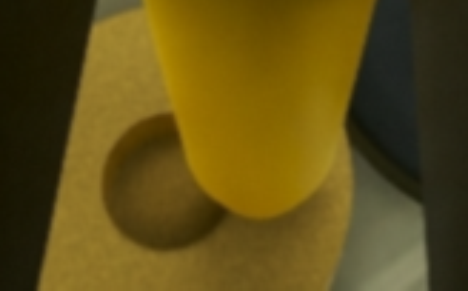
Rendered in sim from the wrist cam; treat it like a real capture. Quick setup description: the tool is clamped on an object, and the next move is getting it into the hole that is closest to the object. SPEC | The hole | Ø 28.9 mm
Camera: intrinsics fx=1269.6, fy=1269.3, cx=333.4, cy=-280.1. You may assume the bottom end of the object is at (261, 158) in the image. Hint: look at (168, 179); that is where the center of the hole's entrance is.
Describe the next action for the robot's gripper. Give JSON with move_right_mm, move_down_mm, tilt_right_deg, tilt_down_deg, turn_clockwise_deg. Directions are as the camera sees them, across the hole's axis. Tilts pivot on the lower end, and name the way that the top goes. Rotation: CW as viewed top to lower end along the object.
{"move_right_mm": -20.0, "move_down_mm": 1.9, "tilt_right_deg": 0, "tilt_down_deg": 0, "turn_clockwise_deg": 0}
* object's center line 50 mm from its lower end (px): (260, 87)
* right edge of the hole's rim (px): (235, 180)
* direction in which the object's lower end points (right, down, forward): [-0.05, 0.54, 0.84]
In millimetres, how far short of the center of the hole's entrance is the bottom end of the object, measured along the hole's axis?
Can't tell exactly from nearly end-on: roughly 0 to 26 mm. A look from the side would help.
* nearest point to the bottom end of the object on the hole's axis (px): (165, 166)
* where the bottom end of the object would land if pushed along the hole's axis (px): (261, 171)
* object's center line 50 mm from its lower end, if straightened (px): (258, 87)
